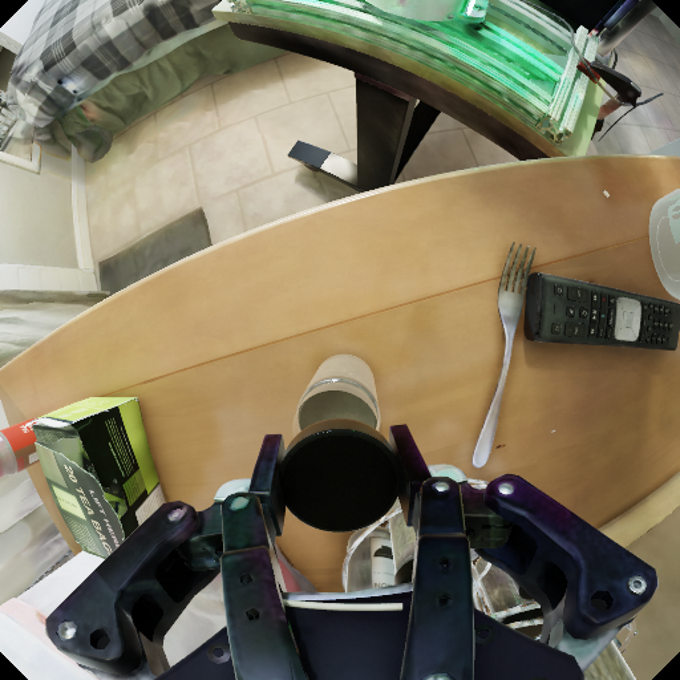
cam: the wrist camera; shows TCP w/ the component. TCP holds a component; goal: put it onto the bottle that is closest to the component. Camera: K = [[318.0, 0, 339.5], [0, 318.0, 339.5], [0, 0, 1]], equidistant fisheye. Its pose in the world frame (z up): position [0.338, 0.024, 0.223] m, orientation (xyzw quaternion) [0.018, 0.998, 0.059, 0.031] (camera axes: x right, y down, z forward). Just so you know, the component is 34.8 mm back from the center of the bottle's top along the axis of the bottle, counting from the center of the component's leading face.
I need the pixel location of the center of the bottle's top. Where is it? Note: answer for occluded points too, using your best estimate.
(337, 422)
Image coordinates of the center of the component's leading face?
(339, 471)
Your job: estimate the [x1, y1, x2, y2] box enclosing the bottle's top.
[300, 386, 374, 455]
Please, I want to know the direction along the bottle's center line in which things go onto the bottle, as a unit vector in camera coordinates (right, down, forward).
[0.06, -0.12, 0.99]
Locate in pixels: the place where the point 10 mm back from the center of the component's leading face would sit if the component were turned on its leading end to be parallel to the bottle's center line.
(337, 484)
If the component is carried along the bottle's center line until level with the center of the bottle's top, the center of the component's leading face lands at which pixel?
(343, 435)
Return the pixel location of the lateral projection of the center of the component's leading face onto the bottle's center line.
(330, 454)
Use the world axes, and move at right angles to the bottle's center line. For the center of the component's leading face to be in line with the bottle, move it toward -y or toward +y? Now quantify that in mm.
-y, 7 mm
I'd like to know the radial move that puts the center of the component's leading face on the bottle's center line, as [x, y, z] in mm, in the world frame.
[3.0, -7.5, 0.0]
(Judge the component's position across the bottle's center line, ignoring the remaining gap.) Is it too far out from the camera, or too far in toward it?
Too far out from the camera, 7 mm.
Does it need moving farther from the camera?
No.
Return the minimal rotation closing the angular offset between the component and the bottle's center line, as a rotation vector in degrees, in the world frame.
[-2, 5, 0]
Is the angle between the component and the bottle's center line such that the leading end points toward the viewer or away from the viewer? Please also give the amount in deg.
Away, 3°
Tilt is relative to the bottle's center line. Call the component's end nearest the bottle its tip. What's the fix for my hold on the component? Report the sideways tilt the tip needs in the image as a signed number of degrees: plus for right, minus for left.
4°
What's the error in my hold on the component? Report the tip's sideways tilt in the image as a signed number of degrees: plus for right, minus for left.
-4°
